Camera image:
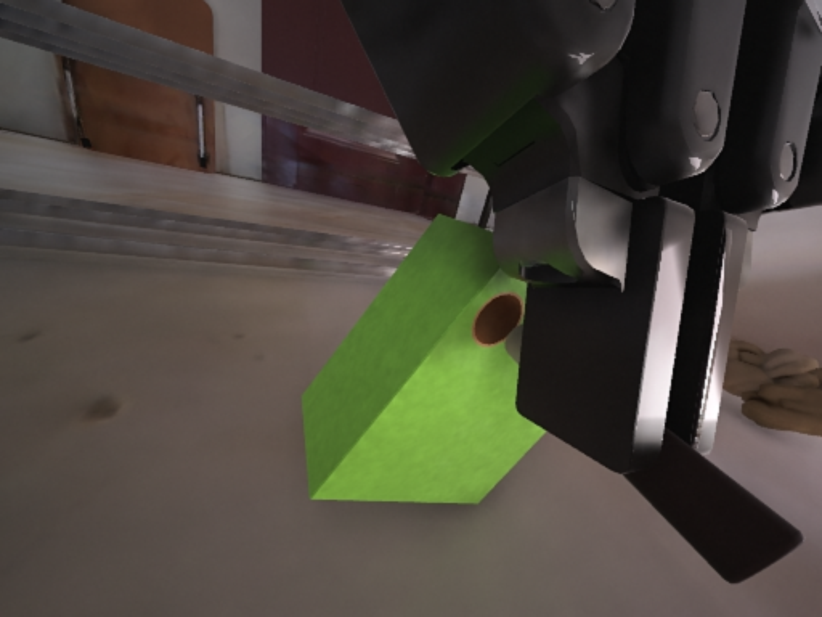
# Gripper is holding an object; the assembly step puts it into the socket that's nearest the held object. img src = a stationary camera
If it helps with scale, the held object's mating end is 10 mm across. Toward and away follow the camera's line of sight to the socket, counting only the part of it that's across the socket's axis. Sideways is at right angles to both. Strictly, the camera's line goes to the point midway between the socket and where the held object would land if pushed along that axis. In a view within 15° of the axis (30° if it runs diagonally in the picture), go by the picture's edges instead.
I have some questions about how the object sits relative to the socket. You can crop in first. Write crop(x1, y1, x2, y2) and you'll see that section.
crop(430, 240, 600, 410)
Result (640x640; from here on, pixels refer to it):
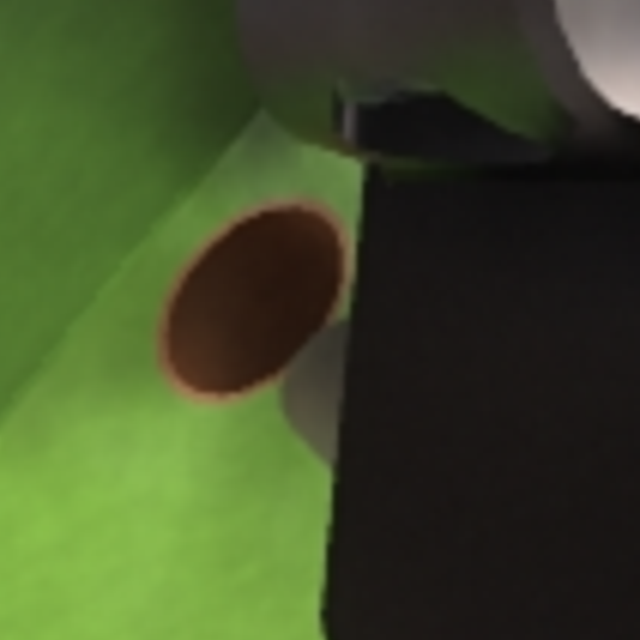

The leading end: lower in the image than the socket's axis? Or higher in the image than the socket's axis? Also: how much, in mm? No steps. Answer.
Lower, 0.2 mm

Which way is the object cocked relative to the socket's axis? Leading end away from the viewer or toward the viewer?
Away

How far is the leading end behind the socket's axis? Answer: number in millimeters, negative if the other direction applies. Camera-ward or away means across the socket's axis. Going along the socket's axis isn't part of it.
2.7

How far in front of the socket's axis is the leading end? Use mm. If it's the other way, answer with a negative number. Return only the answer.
-2.7

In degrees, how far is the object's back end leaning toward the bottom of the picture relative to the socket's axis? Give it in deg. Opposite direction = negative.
5

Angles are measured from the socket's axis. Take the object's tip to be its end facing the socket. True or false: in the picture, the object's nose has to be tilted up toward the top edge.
False
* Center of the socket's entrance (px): (257, 304)
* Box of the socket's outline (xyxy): [166, 207, 342, 394]
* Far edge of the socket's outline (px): (310, 344)
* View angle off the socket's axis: 51°
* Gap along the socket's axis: 6.8 mm
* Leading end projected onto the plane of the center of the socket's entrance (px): (274, 321)
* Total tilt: 7°
